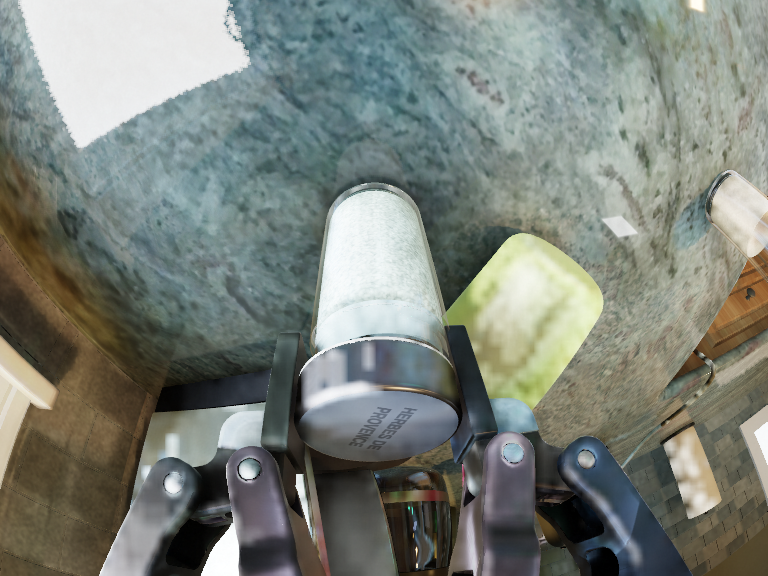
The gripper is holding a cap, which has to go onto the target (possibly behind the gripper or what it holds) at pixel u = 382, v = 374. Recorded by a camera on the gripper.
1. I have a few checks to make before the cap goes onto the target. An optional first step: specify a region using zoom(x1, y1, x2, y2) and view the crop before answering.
zoom(240, 240, 510, 510)
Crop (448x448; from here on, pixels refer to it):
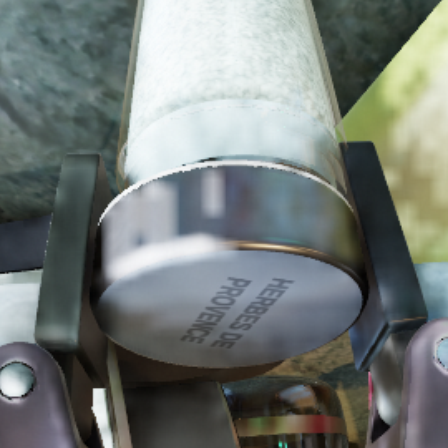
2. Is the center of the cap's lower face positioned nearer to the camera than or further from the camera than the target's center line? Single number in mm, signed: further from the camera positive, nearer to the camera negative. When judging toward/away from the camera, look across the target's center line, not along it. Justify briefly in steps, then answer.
Leading end at (226, 245), target at (236, 223)
Gap along the axis ≈ 4.3 mm
Pushed straight on, it lands at (225, 224)
Its miss has a component of 0.5 px further from the camera
Scale that way ≈ 2.98 px/mm
Offset = 0.5 / 2.98 = 0.2 mm
Answer: 0.2
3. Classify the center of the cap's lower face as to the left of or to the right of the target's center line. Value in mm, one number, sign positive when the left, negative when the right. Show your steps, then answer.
Leading end at (226, 245), target at (236, 223)
Gap along the axis ≈ 4.3 mm
Pushed straight on, it lands at (225, 224)
Its miss has a component of 11.1 px to the left
Scale that way ≈ 5.68 px/mm
Offset = 11.1 / 5.68 = 2.0 mm
Answer: 2.0
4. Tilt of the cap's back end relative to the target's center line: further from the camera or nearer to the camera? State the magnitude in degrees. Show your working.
If it were straight, the cap would be seen about 60° from end-on
It's seen about 57° from end-on
Its back end leans 60 - 57 = 3° nearer to the camera, so its leading end points further from the camera
Answer: nearer, 3 degrees
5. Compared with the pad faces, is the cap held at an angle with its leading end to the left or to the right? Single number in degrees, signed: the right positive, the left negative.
1
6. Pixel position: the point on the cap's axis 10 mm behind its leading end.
(229, 296)
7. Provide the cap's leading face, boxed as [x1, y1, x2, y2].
[96, 158, 355, 304]
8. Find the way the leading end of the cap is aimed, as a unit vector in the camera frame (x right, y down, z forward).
[-0.05, -0.63, 0.77]
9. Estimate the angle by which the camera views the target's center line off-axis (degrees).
58 degrees
